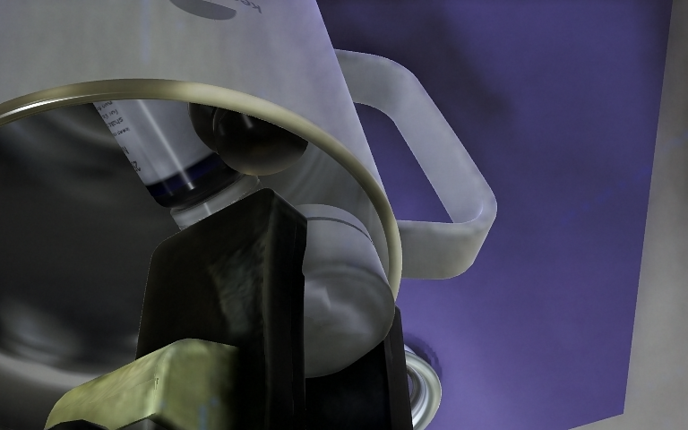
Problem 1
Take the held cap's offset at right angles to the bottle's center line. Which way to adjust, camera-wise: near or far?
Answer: Near.

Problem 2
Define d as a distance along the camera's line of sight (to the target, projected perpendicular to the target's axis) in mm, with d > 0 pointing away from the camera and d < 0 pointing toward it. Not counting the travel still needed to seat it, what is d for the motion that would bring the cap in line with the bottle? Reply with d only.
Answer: -1.7

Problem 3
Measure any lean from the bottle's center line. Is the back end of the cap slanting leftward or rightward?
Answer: It slants rightward.

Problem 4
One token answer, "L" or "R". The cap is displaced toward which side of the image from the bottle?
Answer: R

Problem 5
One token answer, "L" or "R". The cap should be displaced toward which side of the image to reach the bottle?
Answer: L

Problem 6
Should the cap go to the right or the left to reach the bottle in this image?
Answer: The left

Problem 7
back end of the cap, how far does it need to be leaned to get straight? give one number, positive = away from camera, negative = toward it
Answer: +3°

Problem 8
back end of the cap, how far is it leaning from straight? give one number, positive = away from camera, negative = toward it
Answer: -3°
